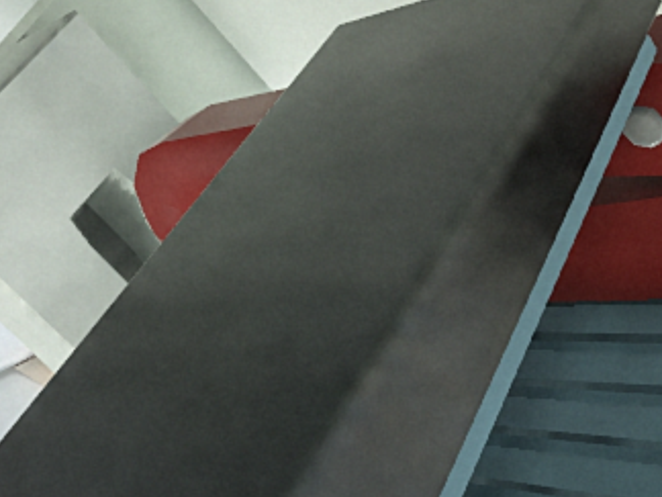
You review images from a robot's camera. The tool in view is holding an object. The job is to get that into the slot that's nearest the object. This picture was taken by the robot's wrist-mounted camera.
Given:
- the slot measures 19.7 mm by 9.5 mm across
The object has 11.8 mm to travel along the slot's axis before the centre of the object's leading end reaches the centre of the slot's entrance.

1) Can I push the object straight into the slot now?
No. Tilt the object's back end 11 degrees towards the camera, pivoting on its leading end. Roll it 13 degrees counterclockwise, as seen from its back end. Move the object 4.8 mm down in the image and 2.0 mm away from the camera. Then guide it straight in.
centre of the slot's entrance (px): [147, 249]
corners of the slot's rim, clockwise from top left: [117, 164], [223, 274], [177, 331], [66, 221]
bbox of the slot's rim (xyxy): [66, 164, 223, 331]
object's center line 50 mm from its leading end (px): [575, 167]
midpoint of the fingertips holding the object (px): [562, 199]
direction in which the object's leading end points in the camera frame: [-0.60, 0.07, 0.80]
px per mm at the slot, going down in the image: 8.2
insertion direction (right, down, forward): [-0.43, 0.04, 0.90]
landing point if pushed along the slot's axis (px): [132, 209]
